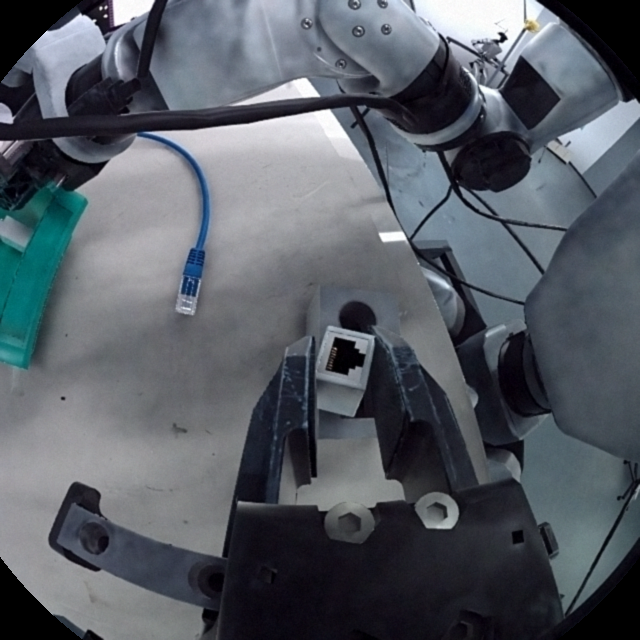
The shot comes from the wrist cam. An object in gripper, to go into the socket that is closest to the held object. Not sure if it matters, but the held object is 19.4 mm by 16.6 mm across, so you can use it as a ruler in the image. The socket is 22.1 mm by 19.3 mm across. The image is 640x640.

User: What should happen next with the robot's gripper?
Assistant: Swing the object's rear end 16° down in the image and 9° away from the camera, pivoting on its leading end. Twist it 16° counterclockwise, as seen from its rear end. Shift the object 4 mm down in the image and 11 mm away from the camera. Then guide it straight in.
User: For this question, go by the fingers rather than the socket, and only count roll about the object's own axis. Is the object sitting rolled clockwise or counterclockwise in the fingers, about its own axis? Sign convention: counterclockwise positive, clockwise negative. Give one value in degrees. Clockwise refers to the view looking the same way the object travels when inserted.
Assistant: -16
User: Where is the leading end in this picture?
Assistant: (339, 391)
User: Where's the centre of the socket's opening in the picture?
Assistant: (360, 394)
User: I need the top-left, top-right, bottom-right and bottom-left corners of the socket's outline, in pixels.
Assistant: (339, 369), (379, 370), (380, 417), (340, 418)
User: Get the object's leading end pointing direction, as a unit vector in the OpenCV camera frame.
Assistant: [0.01, 0.55, 0.84]
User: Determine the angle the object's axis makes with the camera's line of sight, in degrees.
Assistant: 19°
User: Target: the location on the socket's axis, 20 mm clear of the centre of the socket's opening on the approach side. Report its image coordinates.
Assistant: (378, 389)
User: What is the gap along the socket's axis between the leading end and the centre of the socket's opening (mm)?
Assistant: 6 mm
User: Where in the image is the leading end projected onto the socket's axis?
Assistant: (365, 393)
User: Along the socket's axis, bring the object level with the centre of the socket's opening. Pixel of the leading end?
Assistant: (336, 392)
